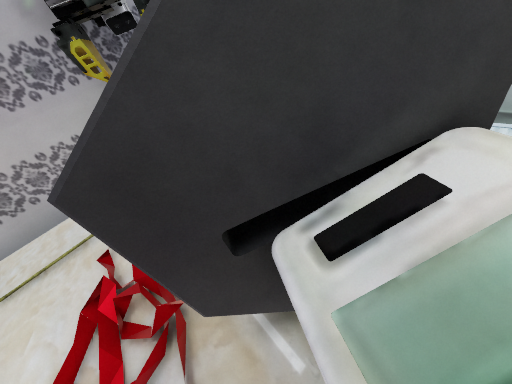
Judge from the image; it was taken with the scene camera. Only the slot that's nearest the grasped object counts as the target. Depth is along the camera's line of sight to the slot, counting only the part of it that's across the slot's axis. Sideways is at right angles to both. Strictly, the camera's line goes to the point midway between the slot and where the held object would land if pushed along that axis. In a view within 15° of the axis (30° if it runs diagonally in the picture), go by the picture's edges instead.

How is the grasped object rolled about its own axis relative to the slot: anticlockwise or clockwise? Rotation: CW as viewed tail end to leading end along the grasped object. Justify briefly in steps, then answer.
Across its leading end, its midline runs from (277, 241) to (450, 137)
Matched to the slot, that would run from (271, 231) to (446, 153)
So it's rolled about 11° anticlockwise
Final answer: anticlockwise
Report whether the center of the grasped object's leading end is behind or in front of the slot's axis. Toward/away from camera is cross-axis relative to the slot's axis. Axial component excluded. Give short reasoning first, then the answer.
Leading end at (360, 191), slot at (330, 199)
Gap along the axis ≈ 1.2 mm
Pushed straight in, it lands at (358, 190)
Its miss has a component of 11.5 px away from the viewer
Scale that way ≈ 1.66 px/mm
Offset = 11.5 / 1.66 = 6.9 mm
Final answer: behind
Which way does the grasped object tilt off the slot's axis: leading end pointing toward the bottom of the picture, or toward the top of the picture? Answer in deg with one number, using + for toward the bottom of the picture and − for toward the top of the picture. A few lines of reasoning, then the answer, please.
Leading end at (360, 191)
30 mm back along its center line: (437, 258)
If it were straight, that would be at (439, 257)
The difference has a component of 1.9 px toward the bottom of the picture
At about 4.21 px/mm, that's 1.9 / 4.21 = 0.5 mm
Its tail end leans asin(0.5 / 30) = 1° that way, so its leading end points toward the top of the picture
Final answer: -1
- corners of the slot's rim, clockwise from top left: (218, 233), (434, 135), (424, 171), (235, 258)
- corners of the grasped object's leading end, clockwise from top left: (271, 234), (452, 124), (448, 149), (283, 248)
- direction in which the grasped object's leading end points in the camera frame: [-0.28, -0.58, 0.77]
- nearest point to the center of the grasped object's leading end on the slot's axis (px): (332, 201)
